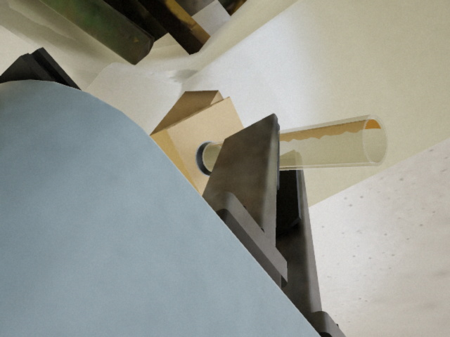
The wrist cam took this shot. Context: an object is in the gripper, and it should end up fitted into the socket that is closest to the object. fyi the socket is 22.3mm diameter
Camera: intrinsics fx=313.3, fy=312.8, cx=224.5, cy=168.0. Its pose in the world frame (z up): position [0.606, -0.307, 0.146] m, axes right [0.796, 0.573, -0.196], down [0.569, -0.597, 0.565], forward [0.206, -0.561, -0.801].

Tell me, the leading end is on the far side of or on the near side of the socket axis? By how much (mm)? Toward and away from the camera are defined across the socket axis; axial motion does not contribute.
near side, 3 mm
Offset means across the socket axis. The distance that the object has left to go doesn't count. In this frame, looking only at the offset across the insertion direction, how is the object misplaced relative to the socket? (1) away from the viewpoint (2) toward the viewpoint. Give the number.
2
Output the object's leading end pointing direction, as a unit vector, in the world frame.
[-0.30, -0.82, -0.49]
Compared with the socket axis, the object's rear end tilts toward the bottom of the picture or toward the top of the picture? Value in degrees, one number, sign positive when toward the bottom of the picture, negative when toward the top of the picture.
4
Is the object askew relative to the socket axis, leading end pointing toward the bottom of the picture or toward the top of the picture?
up
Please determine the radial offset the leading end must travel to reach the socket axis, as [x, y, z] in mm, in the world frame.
[2.5, 0.6, -2.4]
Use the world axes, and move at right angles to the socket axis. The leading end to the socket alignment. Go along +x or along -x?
+x
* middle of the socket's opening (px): (211,158)
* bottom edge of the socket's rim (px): (214,175)
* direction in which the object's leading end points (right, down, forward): [-0.61, 0.04, 0.79]
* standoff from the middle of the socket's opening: 9 mm
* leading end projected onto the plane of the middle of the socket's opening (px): (206,159)
